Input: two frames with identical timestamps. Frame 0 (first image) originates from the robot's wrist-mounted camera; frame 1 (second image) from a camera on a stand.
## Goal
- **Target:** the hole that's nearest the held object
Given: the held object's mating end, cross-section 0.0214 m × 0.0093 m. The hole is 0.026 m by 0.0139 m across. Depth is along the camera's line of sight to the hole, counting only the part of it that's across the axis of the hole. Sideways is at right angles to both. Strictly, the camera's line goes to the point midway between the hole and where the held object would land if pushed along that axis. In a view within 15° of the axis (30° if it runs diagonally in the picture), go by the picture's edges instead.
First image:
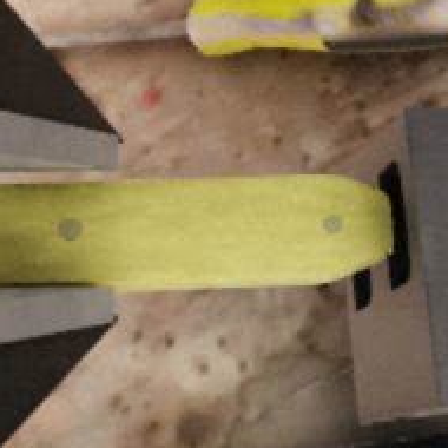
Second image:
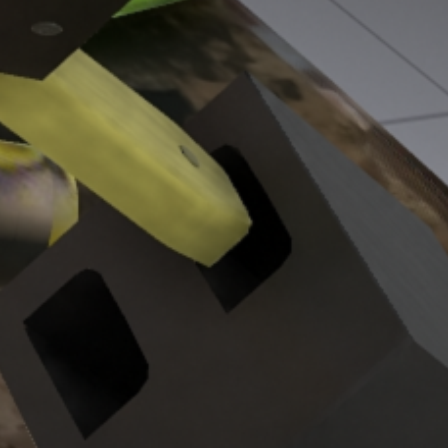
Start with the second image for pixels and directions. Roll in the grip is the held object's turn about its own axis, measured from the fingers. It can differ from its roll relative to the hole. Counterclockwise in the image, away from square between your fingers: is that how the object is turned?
Yes

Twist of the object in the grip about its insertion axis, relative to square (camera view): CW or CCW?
CCW

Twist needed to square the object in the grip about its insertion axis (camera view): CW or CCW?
CW
